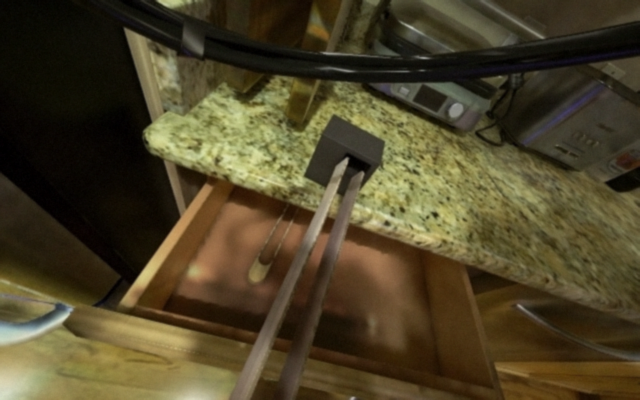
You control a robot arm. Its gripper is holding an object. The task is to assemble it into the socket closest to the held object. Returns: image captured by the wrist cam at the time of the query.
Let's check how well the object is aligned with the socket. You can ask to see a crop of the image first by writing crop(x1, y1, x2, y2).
crop(310, 150, 410, 250)
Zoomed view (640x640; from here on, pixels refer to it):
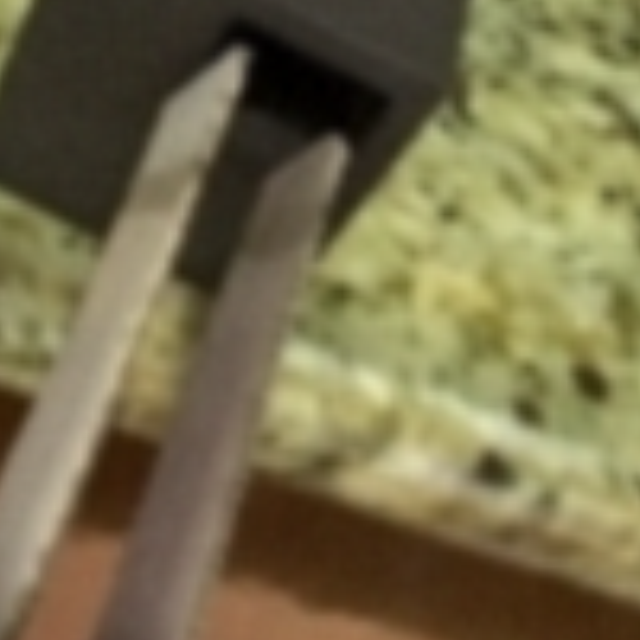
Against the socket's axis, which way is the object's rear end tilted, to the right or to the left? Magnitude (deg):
left, 1°
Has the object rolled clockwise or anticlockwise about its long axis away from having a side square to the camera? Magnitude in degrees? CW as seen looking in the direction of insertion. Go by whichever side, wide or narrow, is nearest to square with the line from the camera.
clockwise, 28°
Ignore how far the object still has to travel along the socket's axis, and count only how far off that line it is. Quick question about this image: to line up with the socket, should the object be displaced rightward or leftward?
It should be displaced rightward.
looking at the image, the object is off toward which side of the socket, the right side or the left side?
the left side
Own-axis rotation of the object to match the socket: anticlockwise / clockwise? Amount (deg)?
anticlockwise, 18°
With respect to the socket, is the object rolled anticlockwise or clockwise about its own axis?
clockwise
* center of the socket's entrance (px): (282, 106)
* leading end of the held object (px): (258, 119)
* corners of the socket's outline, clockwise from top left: (233, 15), (395, 99), (327, 189), (176, 112)
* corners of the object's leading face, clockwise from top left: (168, 97), (241, 39), (350, 142), (273, 193)
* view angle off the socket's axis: 37°
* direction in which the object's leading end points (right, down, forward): [0.32, -0.69, 0.65]
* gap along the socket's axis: 2.2 mm
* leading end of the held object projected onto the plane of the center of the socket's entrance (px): (261, 111)
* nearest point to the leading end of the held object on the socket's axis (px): (279, 114)
